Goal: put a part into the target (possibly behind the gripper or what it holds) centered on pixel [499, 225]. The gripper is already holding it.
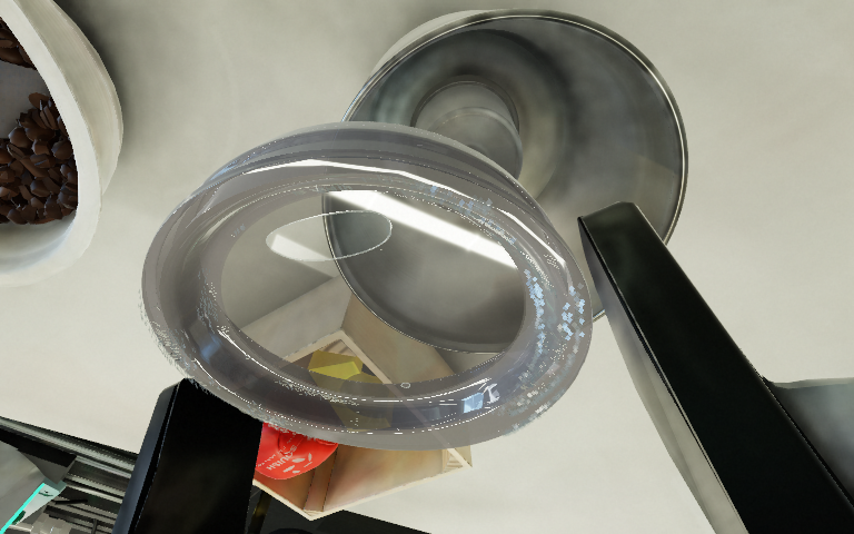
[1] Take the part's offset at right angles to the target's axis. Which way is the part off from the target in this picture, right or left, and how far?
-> Left, 27.2 mm
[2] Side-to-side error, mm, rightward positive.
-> -27.2 mm
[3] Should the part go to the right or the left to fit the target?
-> It should go to the right.
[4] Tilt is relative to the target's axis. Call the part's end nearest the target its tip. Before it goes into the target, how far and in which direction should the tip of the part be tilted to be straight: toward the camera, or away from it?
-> 10° away from the camera
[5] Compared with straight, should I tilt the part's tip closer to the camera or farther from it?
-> Farther from the camera.
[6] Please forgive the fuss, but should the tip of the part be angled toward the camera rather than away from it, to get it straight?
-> No
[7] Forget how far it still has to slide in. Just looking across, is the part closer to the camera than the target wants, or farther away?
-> farther away
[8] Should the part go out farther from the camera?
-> No
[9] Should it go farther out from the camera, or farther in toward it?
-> Farther in toward the camera, 9.7 mm.
